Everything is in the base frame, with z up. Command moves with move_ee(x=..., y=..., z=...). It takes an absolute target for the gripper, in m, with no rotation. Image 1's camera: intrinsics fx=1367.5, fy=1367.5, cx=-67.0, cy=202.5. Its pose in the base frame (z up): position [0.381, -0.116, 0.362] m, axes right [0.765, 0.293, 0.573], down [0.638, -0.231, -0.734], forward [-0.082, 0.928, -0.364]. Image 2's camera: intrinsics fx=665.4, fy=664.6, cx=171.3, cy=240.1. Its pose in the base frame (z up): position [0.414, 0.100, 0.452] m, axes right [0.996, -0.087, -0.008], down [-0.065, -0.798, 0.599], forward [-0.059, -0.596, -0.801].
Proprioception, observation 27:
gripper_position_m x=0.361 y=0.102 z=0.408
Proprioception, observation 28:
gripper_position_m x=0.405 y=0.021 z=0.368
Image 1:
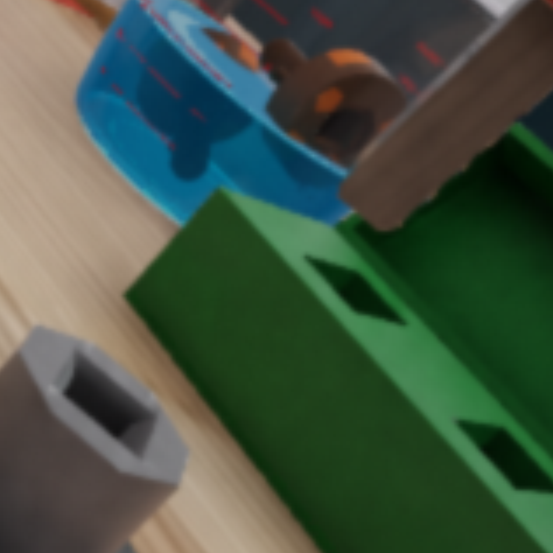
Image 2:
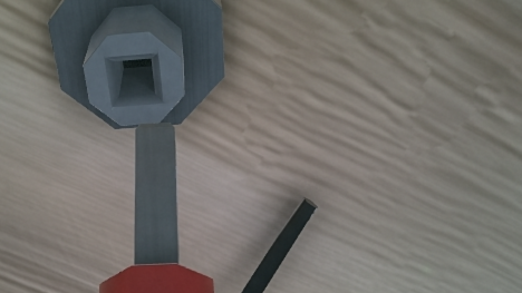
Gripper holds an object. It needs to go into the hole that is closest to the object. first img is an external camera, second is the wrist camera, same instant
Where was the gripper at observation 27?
x=0.361 y=0.102 z=0.408
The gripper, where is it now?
x=0.405 y=0.021 z=0.368
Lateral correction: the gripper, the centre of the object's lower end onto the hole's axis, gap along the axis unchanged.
move_ee(x=0.398, y=0.017, z=0.368)
